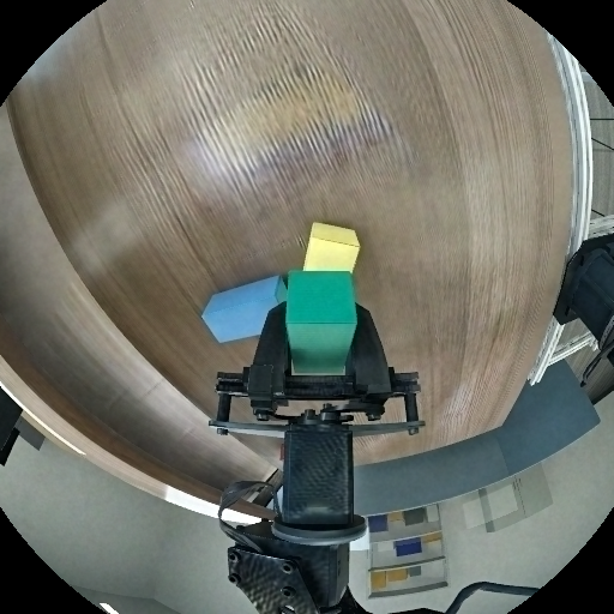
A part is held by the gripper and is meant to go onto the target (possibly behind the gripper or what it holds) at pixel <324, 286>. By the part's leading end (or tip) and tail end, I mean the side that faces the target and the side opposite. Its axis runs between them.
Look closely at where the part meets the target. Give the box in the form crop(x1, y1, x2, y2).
crop(230, 210, 400, 380)
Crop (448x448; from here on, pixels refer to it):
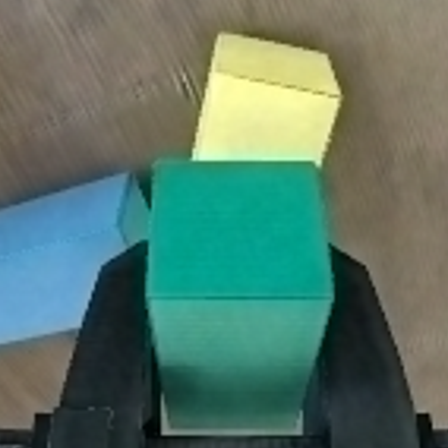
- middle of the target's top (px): (248, 202)
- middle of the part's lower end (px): (233, 254)
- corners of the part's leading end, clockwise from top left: (153, 157), (318, 158), (289, 323), (172, 323)
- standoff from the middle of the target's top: 18 mm
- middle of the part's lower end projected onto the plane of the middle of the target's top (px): (233, 209)
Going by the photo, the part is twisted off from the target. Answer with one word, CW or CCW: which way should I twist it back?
CW
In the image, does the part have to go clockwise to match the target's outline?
Yes.
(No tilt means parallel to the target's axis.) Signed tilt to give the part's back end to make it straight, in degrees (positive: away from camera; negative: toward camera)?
-18.7°
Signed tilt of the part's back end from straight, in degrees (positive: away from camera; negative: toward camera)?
+18.7°
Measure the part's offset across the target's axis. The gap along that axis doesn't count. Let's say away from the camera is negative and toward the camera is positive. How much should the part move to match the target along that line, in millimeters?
+2 mm
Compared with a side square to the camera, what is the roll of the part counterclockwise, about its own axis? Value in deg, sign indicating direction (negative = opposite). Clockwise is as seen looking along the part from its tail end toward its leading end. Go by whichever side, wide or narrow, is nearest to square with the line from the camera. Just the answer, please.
-1.4
